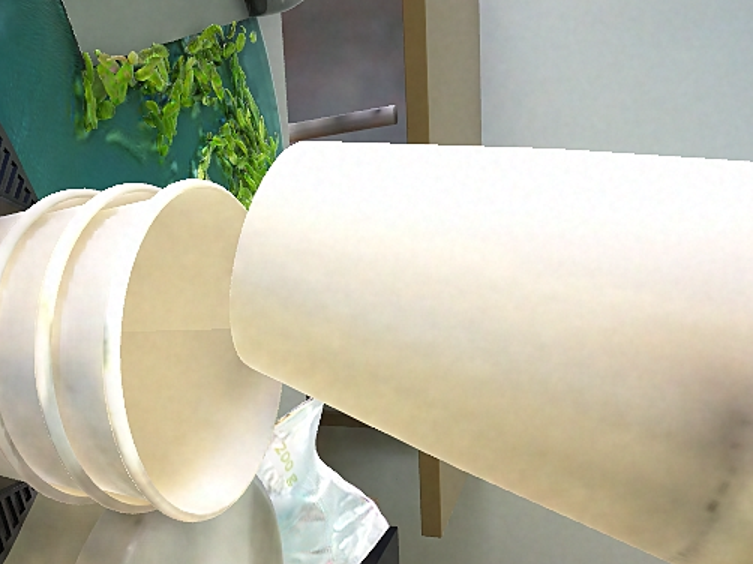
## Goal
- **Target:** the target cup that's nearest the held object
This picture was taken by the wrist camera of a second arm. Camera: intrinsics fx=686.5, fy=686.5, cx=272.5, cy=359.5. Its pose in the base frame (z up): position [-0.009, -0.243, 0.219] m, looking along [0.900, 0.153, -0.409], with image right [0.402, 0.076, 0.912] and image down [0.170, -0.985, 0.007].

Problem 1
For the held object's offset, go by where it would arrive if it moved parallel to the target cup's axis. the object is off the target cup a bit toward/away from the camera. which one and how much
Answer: away, 2.7 mm
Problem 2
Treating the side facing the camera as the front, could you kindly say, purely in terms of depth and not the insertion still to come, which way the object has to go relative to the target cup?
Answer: Toward the front
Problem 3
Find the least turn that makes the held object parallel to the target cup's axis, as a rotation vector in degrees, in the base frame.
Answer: [-15, -6, 0]
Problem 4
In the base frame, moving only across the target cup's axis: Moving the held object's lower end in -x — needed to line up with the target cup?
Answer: No
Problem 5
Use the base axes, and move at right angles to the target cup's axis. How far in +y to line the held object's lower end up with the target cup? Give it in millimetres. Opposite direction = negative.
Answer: -21.1
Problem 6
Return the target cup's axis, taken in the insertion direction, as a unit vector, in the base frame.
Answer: [0.00, 0.00, -1.00]
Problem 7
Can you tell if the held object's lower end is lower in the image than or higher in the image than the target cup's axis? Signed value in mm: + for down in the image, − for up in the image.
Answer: -21.1
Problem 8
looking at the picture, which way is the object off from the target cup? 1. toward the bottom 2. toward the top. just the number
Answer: 2
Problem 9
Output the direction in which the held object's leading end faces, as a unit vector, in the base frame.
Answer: [-0.10, 0.26, -0.96]
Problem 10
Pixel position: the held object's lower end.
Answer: (284, 258)
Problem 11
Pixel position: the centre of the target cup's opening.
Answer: (217, 351)
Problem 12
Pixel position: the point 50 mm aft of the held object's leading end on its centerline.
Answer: (505, 314)
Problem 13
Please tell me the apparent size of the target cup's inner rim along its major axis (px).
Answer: 323 px
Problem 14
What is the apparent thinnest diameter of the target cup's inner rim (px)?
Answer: 160 px
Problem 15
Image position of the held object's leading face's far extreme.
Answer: (320, 263)
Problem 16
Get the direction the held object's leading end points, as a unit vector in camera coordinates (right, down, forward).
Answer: [-0.90, -0.28, 0.35]
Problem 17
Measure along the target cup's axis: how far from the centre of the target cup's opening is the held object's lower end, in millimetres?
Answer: 16.8 mm
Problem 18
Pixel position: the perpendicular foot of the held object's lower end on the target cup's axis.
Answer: (282, 351)
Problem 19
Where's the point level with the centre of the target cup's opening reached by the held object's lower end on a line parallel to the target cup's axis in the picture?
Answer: (219, 262)
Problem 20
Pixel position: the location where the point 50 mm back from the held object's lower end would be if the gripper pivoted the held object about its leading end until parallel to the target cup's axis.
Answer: (515, 245)
